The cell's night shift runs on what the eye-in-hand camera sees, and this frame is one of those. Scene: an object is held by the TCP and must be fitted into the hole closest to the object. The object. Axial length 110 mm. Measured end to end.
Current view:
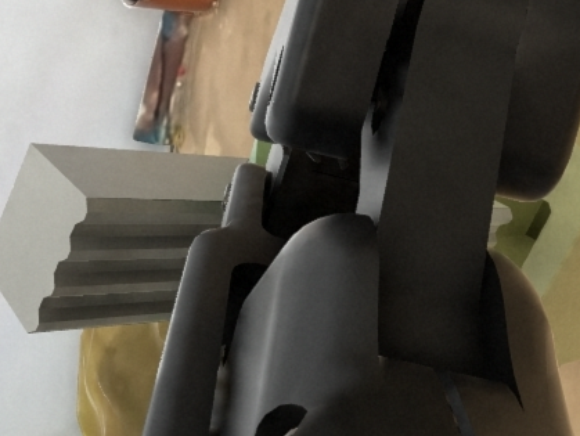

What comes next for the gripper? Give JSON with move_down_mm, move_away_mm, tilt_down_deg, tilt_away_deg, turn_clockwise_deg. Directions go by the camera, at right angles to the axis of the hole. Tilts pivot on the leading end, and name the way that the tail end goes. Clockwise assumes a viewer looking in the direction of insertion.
{"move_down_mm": 0.0, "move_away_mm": -7.4, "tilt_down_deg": 4, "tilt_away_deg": 8, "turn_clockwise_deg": 0}
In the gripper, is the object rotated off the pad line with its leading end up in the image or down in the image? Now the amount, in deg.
Down, 0.9 degrees
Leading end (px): (446, 234)
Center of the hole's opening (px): (487, 229)
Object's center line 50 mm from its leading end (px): (299, 235)
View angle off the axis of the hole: 45.1 degrees
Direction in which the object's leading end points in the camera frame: [0.73, 0.15, 0.66]
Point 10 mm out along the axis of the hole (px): (459, 232)
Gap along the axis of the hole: 8 mm
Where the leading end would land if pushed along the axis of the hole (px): (468, 231)
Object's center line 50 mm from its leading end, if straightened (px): (283, 254)
